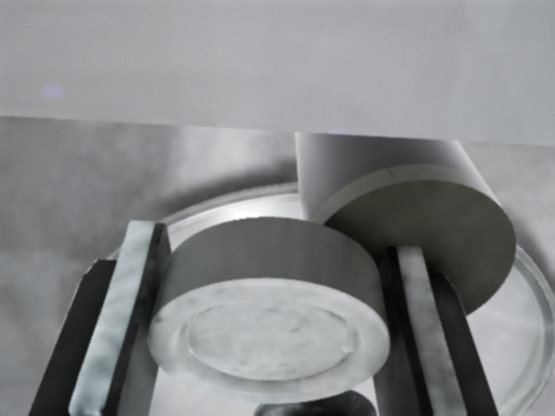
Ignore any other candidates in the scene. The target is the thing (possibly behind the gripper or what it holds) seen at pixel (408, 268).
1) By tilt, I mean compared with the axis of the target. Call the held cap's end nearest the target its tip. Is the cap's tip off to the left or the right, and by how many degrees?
The right, 3°
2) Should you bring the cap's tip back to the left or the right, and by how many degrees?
The left, 3°
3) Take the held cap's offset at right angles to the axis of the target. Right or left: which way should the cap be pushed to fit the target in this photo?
It should be pushed to the right.
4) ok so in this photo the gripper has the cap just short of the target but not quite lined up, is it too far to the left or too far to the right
too far to the left
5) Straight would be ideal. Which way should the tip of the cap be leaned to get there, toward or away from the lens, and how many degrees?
Away from the lens, 9°
